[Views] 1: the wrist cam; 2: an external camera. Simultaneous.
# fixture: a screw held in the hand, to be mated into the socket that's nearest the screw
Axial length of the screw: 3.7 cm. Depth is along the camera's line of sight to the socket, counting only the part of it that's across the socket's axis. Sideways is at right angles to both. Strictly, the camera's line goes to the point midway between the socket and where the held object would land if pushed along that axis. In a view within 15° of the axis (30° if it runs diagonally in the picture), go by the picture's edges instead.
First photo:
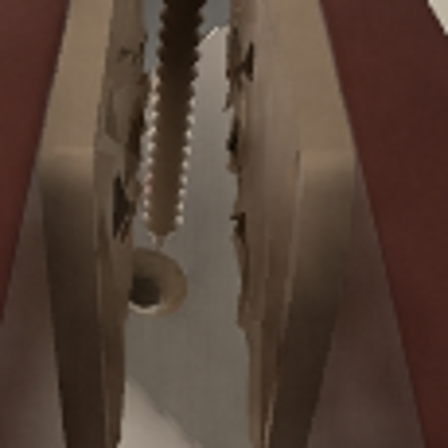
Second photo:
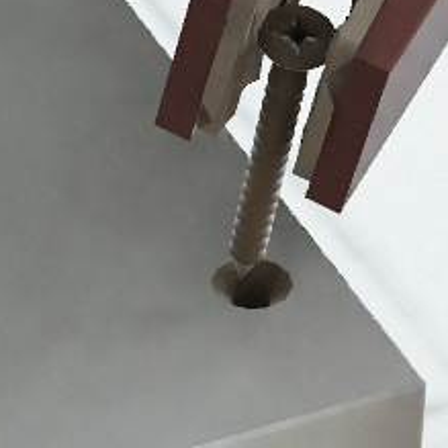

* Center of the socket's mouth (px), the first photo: (148, 282)
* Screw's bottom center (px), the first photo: (158, 253)
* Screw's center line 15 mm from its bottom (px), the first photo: (169, 141)
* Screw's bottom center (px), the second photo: (239, 280)
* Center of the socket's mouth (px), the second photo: (251, 283)
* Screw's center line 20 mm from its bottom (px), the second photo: (270, 149)
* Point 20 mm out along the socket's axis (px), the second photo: (259, 114)
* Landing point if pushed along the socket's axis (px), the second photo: (239, 296)
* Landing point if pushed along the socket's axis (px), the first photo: (153, 262)

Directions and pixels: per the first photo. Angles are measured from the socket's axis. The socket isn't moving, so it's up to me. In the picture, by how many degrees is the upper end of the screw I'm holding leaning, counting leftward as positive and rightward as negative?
14°

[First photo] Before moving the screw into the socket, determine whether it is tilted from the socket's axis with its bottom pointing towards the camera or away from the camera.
Towards

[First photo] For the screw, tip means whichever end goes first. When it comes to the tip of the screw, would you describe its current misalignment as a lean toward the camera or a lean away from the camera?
Toward

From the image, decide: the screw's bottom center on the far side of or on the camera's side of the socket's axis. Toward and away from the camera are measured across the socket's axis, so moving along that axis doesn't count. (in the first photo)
Far side

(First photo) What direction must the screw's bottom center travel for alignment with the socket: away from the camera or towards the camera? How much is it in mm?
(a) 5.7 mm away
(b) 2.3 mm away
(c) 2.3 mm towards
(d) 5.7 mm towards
c
